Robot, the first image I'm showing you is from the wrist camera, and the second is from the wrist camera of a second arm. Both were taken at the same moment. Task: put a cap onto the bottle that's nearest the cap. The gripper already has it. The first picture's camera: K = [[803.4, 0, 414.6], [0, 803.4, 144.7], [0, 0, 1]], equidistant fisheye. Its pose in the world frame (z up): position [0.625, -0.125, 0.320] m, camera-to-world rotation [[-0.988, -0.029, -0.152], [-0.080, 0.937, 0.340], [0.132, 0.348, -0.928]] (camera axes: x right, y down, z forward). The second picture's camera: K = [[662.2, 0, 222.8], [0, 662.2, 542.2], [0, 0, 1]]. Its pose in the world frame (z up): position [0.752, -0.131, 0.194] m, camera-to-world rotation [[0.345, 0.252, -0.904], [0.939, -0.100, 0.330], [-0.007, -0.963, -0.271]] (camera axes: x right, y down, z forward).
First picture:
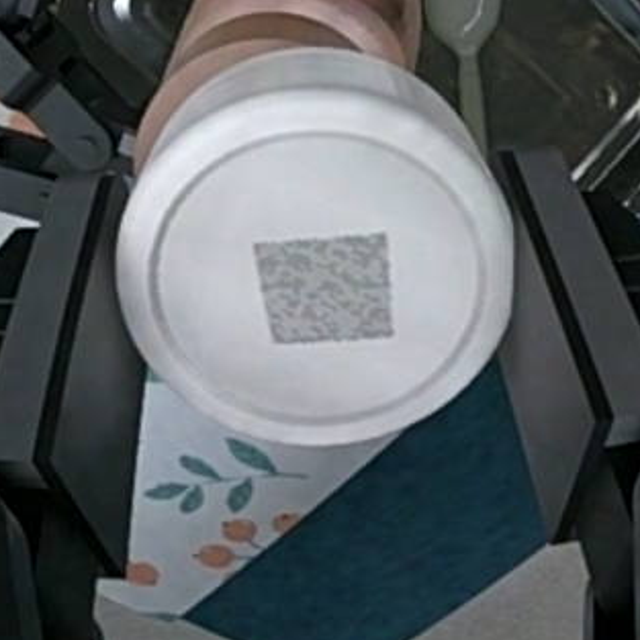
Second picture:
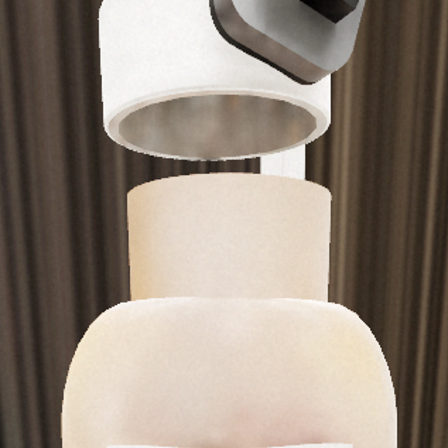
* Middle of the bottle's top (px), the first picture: [270, 175]
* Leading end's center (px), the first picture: [315, 218]
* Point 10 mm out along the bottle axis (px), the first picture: [267, 207]
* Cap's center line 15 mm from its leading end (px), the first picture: [317, 279]
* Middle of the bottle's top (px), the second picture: [228, 199]
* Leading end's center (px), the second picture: [217, 130]
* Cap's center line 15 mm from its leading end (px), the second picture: [215, 35]
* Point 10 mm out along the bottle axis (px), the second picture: [228, 137]
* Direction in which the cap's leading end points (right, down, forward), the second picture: [0.03, 0.96, 0.28]
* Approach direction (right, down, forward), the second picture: [0.01, 0.96, 0.27]
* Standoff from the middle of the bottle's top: 13 mm
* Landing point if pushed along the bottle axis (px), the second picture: [218, 206]
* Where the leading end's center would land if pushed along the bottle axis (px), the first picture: [313, 177]
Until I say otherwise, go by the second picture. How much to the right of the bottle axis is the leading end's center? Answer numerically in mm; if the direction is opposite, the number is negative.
-2
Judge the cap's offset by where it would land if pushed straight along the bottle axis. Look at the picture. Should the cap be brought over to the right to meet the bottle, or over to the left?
right
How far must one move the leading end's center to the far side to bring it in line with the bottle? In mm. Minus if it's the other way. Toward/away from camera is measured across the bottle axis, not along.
-5
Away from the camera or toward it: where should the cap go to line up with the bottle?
Toward it
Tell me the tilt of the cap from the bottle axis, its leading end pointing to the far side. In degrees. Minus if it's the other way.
1
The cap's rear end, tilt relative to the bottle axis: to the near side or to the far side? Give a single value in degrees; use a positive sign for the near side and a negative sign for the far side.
1
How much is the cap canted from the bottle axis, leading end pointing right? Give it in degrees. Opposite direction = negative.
1
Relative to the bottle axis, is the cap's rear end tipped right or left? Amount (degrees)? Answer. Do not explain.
Left, 1°
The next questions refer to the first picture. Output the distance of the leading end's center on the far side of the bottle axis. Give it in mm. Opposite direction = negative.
0
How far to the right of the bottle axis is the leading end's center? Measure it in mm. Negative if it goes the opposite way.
6
